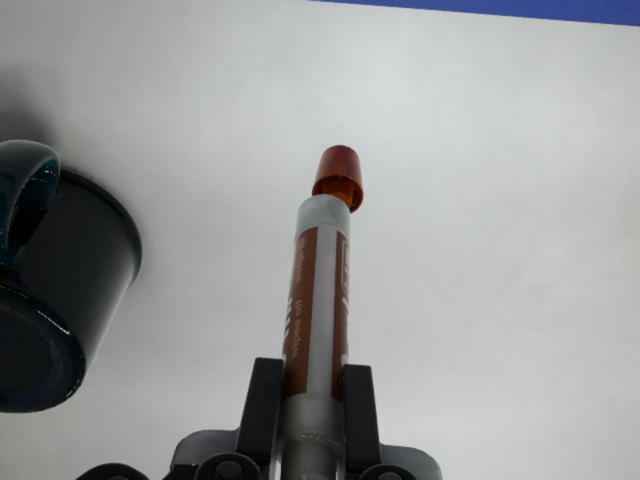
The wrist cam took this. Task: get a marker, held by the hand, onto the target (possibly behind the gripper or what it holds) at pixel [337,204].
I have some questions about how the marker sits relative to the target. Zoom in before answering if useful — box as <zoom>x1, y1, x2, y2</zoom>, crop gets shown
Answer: <zoom>270, 150, 420, 300</zoom>
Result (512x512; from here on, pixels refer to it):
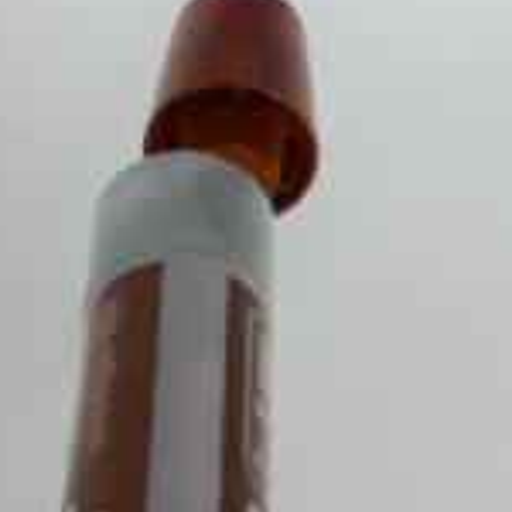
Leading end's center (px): (184, 225)
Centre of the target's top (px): (228, 184)
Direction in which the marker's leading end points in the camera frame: [0.04, -0.61, 0.79]
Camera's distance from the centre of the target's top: 24.1 cm
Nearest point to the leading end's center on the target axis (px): (224, 256)
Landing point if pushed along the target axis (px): (189, 154)
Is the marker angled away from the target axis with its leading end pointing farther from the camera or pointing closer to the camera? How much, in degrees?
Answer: 0°
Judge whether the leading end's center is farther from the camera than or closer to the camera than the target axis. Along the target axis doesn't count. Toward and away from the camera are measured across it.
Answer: Closer
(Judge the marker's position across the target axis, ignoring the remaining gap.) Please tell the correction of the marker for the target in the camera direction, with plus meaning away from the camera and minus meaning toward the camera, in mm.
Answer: +3.3 mm
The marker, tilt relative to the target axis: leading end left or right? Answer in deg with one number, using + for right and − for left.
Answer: -1
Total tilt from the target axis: 1°
